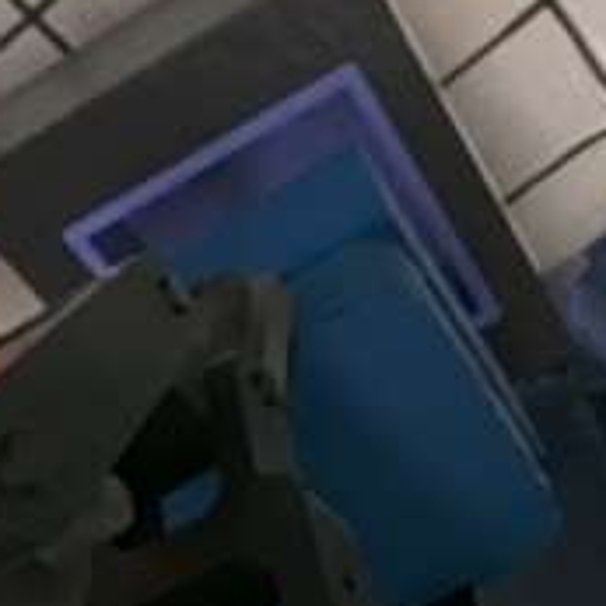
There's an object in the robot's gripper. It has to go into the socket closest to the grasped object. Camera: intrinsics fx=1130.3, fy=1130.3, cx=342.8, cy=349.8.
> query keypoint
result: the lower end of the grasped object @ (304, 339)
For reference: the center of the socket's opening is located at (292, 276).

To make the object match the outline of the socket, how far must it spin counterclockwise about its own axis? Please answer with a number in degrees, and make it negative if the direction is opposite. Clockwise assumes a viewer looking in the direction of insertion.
-0.8
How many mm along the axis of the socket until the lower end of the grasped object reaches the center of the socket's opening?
25 mm
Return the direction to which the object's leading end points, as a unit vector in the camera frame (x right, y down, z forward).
[-0.13, -0.46, 0.88]
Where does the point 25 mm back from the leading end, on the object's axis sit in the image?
(317, 401)
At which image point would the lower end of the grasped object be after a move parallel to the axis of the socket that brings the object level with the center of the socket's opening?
(296, 278)
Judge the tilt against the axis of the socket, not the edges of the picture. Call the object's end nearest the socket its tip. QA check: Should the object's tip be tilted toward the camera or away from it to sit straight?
The tip should be tilted 5.9° toward the camera.
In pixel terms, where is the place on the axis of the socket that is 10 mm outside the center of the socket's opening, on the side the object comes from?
(295, 299)
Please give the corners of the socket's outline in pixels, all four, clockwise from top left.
(84, 237), (346, 84), (483, 311), (247, 435)
